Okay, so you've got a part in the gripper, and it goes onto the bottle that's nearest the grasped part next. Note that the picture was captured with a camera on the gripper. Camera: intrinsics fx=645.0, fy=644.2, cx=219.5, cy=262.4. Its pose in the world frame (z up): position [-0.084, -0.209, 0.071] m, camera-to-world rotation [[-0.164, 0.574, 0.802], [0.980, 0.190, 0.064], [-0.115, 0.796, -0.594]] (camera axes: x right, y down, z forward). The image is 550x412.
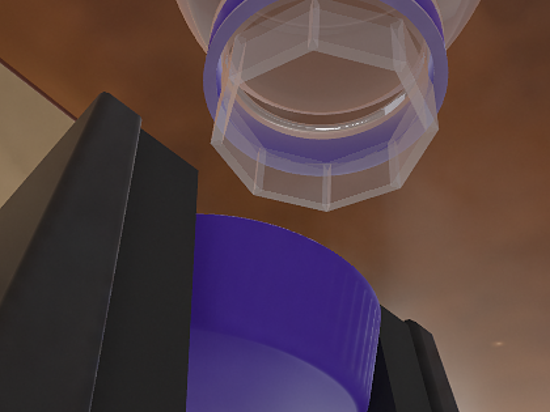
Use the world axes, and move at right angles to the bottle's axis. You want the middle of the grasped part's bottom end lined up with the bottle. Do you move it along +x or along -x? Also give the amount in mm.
-x, 10.0 mm
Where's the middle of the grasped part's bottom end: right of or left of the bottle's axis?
Left
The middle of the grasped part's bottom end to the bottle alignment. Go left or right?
Right
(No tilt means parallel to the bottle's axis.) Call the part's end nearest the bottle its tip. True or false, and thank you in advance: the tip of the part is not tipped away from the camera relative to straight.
True
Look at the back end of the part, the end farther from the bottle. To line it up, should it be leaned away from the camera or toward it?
Toward it
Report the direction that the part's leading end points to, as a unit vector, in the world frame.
[-0.07, 0.08, -0.99]
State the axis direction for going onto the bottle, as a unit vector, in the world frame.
[0.00, 0.00, -1.00]
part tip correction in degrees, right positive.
-5
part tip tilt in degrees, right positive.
5
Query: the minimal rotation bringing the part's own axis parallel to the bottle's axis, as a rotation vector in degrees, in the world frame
[-4, -4, 0]
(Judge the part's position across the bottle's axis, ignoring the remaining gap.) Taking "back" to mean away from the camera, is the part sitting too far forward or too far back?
too far back
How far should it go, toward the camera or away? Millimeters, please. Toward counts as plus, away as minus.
+8.6 mm
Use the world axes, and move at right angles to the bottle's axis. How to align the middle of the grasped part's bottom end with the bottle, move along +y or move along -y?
+y
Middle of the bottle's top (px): (320, 136)
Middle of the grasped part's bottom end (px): (236, 301)
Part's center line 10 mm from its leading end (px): (218, 380)
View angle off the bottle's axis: 42°
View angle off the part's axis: 60°
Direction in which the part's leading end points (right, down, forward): [0.20, -0.82, 0.54]
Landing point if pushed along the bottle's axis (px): (250, 181)
